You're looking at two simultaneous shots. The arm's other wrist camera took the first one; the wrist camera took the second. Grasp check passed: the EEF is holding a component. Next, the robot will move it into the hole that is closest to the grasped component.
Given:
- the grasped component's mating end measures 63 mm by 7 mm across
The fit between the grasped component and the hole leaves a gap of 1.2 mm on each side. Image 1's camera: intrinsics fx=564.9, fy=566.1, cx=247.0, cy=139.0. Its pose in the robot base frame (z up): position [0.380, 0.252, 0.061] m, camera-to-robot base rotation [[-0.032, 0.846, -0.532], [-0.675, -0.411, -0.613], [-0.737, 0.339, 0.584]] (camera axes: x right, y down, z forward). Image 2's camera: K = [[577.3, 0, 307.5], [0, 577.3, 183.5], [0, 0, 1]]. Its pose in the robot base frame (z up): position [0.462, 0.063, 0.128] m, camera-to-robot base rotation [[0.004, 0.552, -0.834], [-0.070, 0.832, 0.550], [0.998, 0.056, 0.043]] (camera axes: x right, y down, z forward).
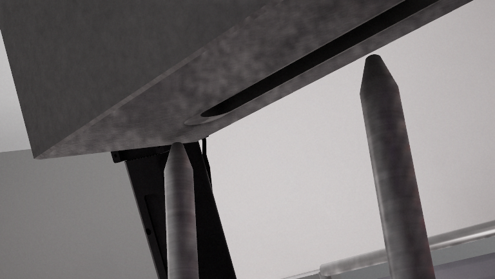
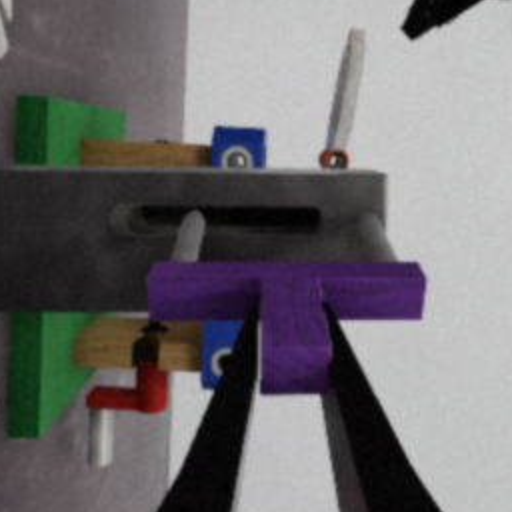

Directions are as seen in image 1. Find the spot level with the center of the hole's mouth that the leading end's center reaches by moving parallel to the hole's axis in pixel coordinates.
[257, 93]
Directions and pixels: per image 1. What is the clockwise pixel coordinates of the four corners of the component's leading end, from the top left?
[167, 144], [376, 50], [385, 56], [178, 146]
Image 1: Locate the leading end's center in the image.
[261, 106]
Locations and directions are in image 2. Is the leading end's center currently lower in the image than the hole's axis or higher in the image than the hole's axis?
Higher
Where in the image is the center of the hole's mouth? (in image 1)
[320, 55]
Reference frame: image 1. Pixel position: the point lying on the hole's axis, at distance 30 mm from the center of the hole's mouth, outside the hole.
[372, 204]
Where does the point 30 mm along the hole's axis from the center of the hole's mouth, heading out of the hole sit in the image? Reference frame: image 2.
[213, 234]
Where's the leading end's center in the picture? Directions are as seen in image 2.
[281, 214]
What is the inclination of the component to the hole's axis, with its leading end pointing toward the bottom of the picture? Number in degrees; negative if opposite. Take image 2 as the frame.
-16.3
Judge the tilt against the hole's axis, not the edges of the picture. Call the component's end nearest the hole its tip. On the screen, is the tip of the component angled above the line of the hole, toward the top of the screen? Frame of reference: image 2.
Yes
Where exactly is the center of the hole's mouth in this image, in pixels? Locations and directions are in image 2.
[224, 220]
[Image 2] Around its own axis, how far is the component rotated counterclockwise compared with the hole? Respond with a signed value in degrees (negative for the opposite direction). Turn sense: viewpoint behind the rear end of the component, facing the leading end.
-0.8
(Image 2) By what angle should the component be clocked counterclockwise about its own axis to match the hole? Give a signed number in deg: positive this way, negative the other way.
0.8
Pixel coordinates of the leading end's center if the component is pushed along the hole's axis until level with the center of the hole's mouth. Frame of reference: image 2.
[281, 213]
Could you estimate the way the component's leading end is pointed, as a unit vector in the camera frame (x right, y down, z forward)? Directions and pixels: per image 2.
[-0.08, -0.35, 0.94]
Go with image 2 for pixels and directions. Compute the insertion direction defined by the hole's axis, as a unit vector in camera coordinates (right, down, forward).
[-0.04, -0.07, 1.00]
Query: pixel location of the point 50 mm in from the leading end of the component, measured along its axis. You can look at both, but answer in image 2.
[288, 293]
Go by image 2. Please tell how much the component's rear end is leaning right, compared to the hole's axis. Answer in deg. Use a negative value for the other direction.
2.3
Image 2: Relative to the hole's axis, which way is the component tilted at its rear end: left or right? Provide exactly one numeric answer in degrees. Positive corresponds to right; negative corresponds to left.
2.3
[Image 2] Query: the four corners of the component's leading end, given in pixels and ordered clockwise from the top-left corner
[190, 208], [371, 210], [370, 220], [190, 218]
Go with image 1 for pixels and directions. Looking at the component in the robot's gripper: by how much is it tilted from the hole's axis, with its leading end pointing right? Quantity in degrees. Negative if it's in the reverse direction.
10.9
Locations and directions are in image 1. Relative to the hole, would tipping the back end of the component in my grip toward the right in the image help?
Yes
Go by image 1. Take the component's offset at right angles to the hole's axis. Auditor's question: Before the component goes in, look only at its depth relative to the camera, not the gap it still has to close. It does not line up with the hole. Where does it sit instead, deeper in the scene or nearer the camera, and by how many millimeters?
Deeper in the scene, 12.4 mm
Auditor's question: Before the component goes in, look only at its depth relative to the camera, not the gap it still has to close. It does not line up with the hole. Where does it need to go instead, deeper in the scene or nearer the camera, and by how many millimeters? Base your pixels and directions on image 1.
Nearer the camera, 12.4 mm
